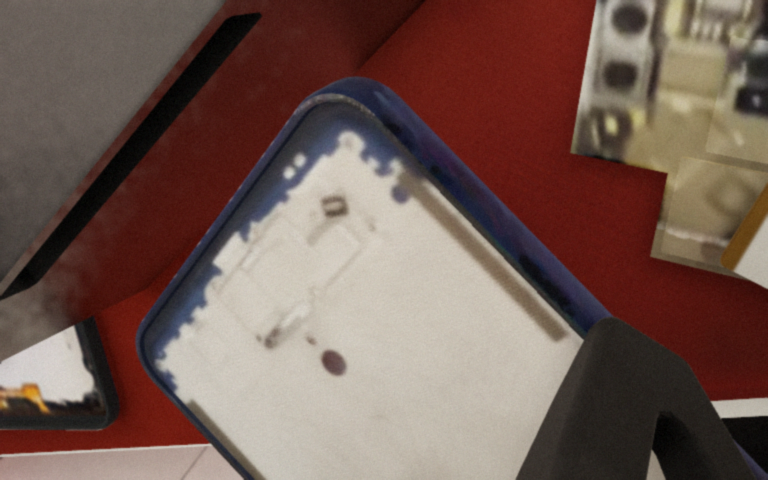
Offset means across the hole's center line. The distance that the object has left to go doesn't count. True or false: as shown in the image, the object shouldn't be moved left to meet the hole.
False
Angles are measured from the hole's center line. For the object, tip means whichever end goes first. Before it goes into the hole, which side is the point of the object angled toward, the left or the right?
It's angled toward the left.
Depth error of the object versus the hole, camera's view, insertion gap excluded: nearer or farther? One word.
nearer
